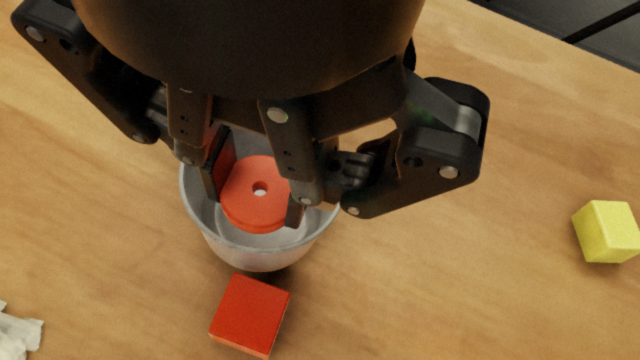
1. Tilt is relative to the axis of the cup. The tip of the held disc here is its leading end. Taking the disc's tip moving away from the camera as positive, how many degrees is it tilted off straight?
3°
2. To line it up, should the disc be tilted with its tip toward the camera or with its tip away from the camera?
Tilt it 3° with its tip toward the camera.
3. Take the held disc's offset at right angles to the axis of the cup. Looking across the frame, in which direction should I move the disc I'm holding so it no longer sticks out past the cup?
To the right.
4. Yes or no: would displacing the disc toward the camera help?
No
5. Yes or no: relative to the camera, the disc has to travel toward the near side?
No
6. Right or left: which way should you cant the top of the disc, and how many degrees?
Right, 2 degrees
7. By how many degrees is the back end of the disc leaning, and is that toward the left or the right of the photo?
2°, toward the left.
